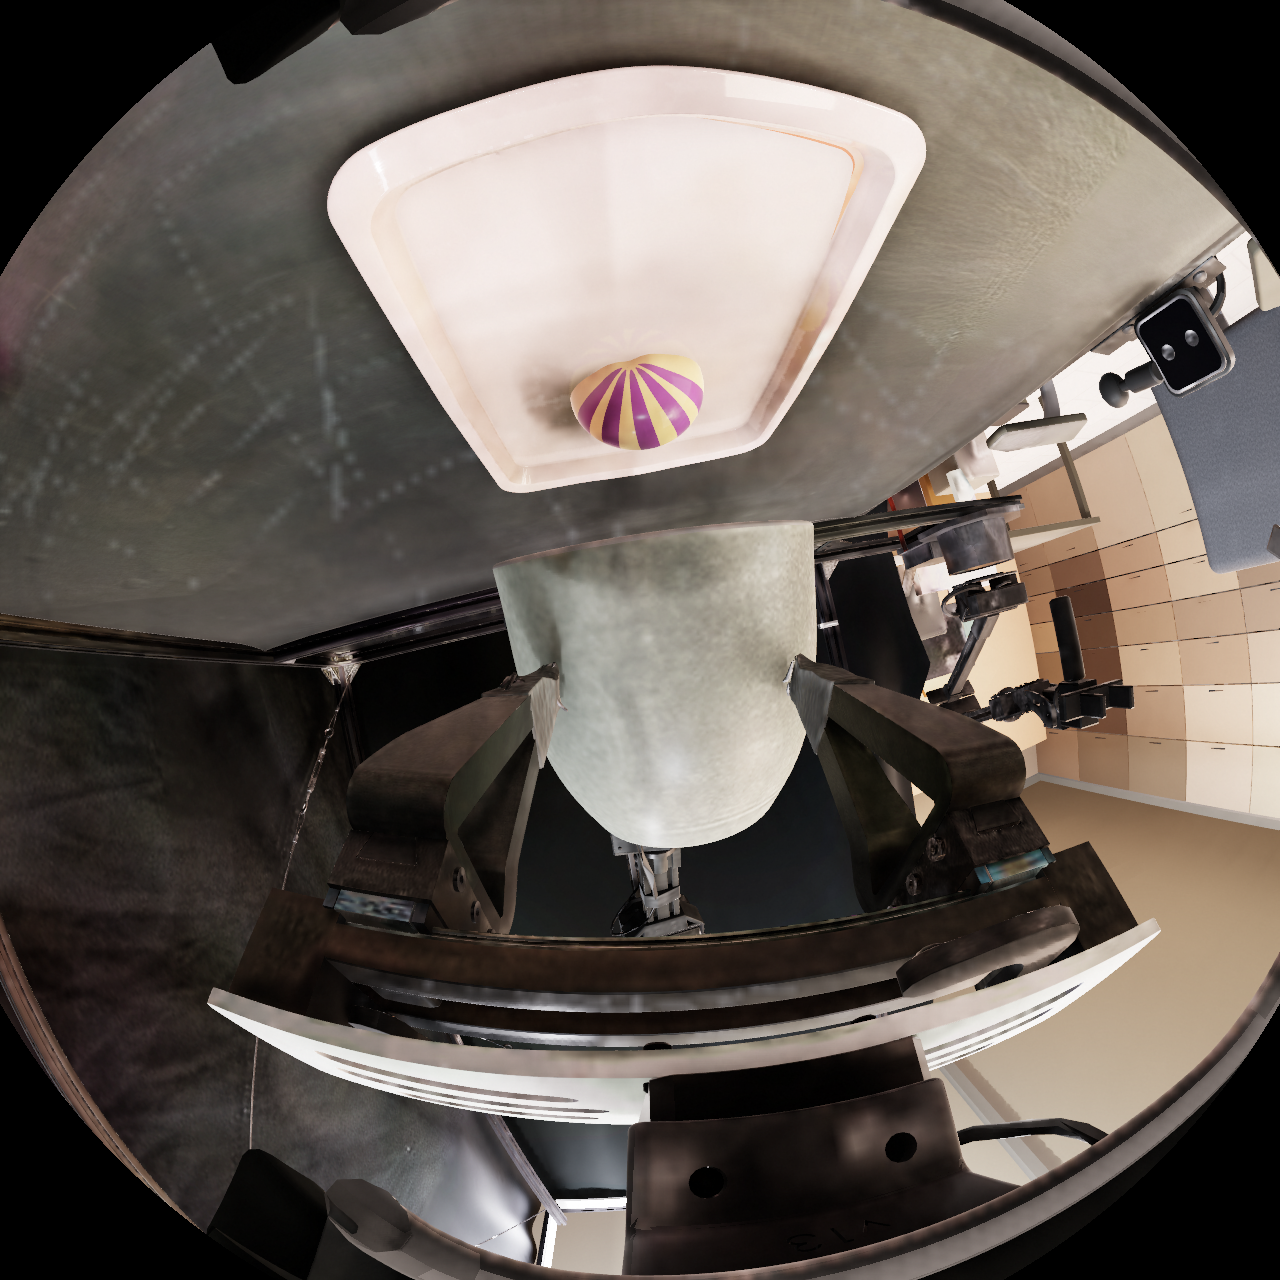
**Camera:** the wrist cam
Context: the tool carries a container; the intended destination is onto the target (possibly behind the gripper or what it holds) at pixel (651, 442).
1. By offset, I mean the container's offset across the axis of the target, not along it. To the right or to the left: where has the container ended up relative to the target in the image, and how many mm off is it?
To the left, 8 mm
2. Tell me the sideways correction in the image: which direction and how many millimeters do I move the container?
Right, 8 mm
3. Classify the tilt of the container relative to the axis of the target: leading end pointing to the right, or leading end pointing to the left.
Right
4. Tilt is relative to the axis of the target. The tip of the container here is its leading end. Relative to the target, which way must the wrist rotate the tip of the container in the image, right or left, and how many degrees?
Left, 6 degrees
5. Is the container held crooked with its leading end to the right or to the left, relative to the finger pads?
Left
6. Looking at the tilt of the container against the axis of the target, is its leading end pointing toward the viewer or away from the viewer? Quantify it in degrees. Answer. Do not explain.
12° toward
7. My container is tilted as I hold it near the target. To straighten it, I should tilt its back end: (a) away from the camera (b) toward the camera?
b
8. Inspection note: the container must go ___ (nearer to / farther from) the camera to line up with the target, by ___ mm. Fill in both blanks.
Nearer to, 2 mm
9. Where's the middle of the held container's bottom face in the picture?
[653, 540]
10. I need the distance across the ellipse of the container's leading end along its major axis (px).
320
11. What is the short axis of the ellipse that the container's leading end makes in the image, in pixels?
17
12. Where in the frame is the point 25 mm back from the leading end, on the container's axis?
[662, 603]
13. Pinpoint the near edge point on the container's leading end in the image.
[642, 530]
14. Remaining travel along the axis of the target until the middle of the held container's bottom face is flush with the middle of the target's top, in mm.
40 mm
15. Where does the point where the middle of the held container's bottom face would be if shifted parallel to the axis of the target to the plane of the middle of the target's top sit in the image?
[632, 449]
